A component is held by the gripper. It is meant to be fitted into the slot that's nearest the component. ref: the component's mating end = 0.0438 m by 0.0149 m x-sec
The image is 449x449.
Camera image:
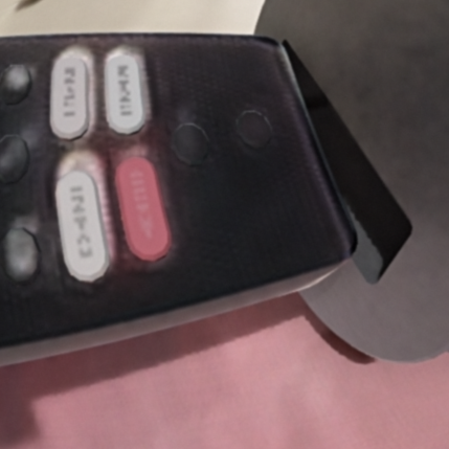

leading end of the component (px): (302, 152)
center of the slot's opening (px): (320, 152)
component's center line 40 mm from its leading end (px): (67, 181)
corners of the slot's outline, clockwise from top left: (284, 32), (417, 224), (374, 292), (264, 107)
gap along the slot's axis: 4 mm
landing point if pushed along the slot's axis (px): (320, 149)
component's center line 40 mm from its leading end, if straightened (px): (69, 192)
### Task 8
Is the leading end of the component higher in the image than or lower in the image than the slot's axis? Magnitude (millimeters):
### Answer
higher, 1 mm
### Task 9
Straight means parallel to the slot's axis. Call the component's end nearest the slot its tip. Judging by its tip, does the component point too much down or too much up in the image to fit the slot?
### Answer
down
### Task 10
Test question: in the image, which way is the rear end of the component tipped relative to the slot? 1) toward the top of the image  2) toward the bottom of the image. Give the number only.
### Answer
1
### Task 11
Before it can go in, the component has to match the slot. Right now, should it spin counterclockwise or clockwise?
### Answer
counterclockwise
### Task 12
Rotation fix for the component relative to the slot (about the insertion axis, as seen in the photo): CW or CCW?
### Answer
CCW
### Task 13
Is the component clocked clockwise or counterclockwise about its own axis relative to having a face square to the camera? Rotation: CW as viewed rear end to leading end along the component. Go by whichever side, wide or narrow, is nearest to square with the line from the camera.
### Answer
counterclockwise
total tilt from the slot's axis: 2°
